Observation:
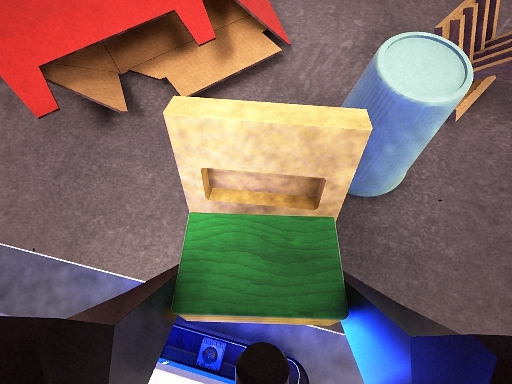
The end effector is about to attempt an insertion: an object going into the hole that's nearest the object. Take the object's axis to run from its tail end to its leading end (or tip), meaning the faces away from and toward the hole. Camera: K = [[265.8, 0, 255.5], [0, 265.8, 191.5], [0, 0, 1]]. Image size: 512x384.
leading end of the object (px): (261, 224)
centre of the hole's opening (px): (261, 189)
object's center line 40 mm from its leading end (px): (259, 305)
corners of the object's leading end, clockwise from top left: (188, 210), (335, 215), (323, 236), (197, 232)
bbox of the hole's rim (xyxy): [200, 167, 326, 210]
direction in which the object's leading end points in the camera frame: [0.03, -0.84, 0.54]
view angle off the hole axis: 46.7°
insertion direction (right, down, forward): [0.11, -0.73, 0.68]
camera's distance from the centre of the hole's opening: 16.5 cm
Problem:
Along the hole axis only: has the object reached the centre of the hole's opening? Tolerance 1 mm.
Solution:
no
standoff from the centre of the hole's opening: 29.6 mm
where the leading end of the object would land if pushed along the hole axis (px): (265, 185)
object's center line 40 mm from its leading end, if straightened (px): (252, 300)
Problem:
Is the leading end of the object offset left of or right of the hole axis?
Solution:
right
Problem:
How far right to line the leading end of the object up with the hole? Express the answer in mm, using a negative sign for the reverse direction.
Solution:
-2.1
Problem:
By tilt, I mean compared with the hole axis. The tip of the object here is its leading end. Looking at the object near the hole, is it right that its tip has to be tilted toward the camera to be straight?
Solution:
No
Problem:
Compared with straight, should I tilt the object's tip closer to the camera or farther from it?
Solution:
Farther from the camera.
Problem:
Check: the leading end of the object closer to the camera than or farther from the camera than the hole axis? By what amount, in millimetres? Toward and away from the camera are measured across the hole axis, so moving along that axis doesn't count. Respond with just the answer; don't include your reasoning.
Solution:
closer, 4.5 mm
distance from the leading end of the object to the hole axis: 4.9 mm
